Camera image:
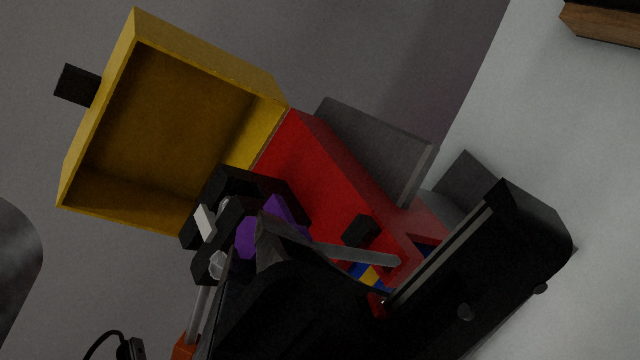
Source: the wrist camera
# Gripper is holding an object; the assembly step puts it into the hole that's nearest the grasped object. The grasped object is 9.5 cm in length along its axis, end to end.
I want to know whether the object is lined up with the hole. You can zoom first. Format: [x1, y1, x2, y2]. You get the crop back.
[350, 210, 450, 310]
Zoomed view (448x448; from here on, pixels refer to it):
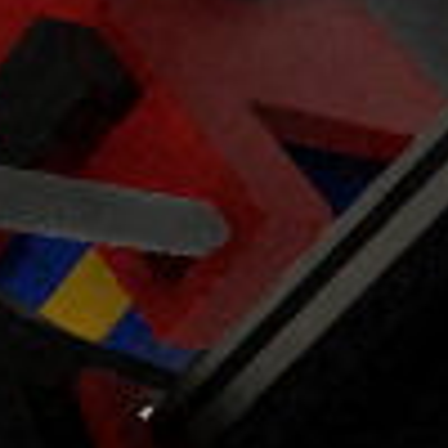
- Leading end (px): [222, 232]
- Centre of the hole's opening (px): [158, 249]
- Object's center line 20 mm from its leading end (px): [109, 214]
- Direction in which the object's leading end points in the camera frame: [0.71, 0.21, 0.68]
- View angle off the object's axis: 36 degrees
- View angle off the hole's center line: 39 degrees
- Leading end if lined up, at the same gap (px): [150, 248]
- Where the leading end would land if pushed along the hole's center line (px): [229, 234]
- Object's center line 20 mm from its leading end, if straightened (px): [106, 215]

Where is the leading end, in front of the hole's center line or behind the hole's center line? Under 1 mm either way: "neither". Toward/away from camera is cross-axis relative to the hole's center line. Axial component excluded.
In front

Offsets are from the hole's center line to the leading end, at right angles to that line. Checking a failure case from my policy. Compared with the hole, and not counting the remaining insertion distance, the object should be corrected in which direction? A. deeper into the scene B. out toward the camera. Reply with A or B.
A
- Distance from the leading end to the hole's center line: 10.4 mm
